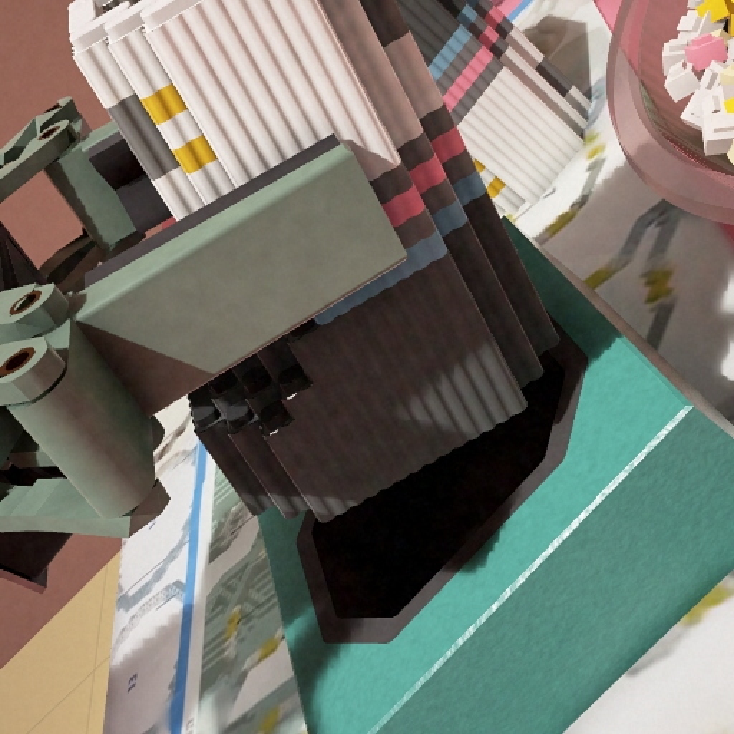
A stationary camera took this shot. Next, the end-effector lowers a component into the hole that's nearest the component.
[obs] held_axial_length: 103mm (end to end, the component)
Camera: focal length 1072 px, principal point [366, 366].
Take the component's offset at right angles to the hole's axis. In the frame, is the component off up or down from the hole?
up

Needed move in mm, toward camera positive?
-3.2 mm

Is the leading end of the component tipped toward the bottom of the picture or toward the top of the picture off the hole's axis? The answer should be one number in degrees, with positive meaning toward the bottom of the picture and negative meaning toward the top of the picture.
21

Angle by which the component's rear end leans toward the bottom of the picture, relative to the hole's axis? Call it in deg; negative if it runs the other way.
-21

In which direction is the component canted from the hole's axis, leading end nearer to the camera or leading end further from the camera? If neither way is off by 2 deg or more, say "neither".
Further

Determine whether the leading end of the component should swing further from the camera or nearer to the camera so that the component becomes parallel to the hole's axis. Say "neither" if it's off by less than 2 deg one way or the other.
Nearer

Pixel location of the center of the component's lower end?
[385, 390]

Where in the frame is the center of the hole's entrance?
[426, 459]

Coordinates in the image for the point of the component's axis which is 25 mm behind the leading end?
[336, 308]

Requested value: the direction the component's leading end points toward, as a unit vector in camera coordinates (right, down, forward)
[0.43, 0.72, 0.54]

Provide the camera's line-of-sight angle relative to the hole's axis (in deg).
57

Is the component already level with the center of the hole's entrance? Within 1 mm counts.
No

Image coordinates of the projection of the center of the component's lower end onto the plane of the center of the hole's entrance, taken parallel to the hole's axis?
[451, 434]

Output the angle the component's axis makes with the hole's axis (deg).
22

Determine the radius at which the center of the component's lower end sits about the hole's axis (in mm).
8.9
